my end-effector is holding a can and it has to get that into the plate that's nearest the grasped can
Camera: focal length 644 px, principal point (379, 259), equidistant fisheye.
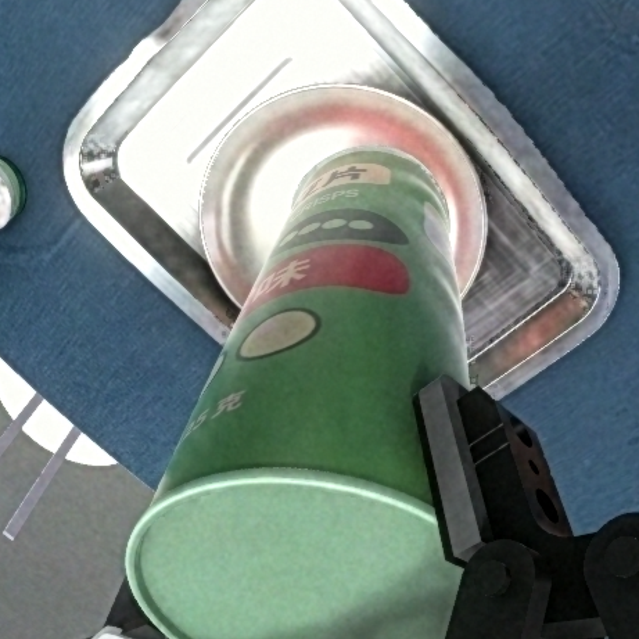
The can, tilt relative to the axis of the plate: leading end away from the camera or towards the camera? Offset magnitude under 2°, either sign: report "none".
none

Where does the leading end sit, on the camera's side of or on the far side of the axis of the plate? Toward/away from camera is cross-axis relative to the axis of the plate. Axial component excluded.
camera's side

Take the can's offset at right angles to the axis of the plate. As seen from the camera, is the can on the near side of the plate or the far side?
near

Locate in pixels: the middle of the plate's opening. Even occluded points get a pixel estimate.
(338, 230)

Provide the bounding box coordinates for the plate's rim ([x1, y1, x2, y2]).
[203, 88, 481, 350]

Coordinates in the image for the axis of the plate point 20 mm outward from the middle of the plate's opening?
(333, 246)

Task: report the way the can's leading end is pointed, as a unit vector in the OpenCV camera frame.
[0.04, -0.40, 0.91]

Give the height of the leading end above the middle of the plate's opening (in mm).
11

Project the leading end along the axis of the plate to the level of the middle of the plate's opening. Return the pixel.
(372, 212)

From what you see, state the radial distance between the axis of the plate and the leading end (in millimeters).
18
